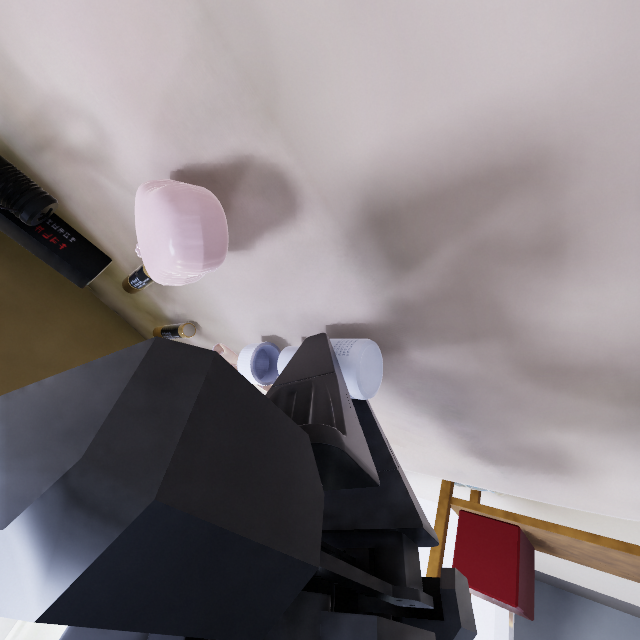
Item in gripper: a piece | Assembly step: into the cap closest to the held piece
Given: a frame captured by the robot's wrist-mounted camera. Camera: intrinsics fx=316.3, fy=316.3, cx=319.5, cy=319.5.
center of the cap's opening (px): (267, 363)
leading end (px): (289, 363)
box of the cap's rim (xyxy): [252, 345, 281, 382]
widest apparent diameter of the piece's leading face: 36 px
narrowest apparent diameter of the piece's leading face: 24 px
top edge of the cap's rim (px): (268, 344)
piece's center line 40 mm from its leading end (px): (355, 368)
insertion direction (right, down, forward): [-0.77, 0.08, 0.64]
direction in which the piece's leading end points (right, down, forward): [-0.80, 0.03, 0.59]
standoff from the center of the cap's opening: 0.0178 m
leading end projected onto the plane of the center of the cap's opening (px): (267, 363)
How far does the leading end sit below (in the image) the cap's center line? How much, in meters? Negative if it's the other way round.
0.0000
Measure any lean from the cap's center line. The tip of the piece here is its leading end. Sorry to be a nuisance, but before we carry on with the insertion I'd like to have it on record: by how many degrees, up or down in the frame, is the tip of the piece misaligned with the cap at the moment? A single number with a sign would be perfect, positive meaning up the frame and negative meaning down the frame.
+2°
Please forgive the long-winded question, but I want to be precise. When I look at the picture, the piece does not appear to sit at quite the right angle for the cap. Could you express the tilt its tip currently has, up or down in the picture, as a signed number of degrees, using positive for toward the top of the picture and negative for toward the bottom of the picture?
+2°
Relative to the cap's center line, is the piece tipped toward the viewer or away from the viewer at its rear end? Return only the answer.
away
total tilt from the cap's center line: 4°
